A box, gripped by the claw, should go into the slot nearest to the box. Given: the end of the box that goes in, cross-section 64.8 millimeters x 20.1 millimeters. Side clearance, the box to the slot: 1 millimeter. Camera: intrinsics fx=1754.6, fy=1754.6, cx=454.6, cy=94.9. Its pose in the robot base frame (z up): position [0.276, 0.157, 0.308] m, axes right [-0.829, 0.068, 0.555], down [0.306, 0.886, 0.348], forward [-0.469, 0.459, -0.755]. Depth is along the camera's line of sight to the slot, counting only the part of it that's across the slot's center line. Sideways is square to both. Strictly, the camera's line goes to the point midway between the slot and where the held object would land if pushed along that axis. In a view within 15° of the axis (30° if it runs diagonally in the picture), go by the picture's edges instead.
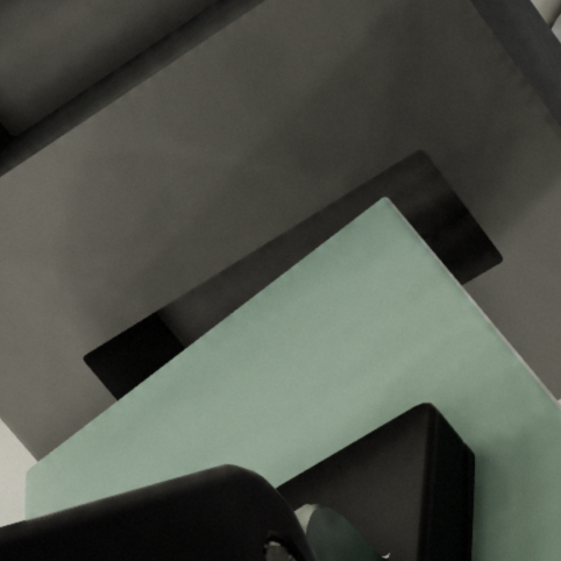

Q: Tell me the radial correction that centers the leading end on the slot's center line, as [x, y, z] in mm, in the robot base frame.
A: [-2.1, -1.4, 1.5]
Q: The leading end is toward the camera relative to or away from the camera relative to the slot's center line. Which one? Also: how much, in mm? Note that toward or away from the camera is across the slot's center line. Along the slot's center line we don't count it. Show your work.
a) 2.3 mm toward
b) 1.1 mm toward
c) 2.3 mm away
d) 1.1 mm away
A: Leading end at [247, 382], slot at [288, 310]
Gap along the axis ≈ 19.4 mm
Pushed straight in, it lands at [272, 318]
Its miss has a component of 13.1 px away from the camera
Scale that way ≈ 5.63 px/mm
Offset = 13.1 / 5.63 = 2.3 mm
Answer: c
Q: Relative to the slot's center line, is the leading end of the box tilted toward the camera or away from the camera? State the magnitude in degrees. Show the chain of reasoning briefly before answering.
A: Leading end at [247, 382]
30 mm back along its center line: [272, 458]
If it were straight, that would be at [200, 501]
The difference has a component of 56.3 px toward the camera
At about 6.49 px/mm, that's 56.3 / 6.49 = 8.7 mm
Its back end leans asin(8.7 / 30) = 17° that way, so its leading end points away from the camera
Answer: Away, 17°
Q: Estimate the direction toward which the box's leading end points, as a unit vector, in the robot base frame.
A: [-0.32, 0.28, -0.91]
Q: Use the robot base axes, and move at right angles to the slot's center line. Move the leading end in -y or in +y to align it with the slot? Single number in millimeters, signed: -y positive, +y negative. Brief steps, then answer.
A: Move right ≈ 1.8 mm, along [-0.69, 0.40, 0.61]
Move away from the camera ≈ -2.3 mm, along [0.38, 0.91, -0.17]
y: 1.8 × 0.4 + -2.3 × 0.91 = -1.4 mm
Answer: +1.4
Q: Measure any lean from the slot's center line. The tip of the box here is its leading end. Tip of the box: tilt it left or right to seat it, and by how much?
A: Right by 13°
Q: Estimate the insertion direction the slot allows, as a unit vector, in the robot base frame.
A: [-0.62, 0.11, -0.78]
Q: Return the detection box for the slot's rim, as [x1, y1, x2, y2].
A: [81, 147, 505, 458]
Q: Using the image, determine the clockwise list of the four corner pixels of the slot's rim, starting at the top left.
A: [81, 357], [421, 147], [505, 260], [166, 458]
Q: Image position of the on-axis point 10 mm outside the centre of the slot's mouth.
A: [276, 341]
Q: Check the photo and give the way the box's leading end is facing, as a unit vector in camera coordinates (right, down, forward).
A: [-0.22, -0.17, 0.96]
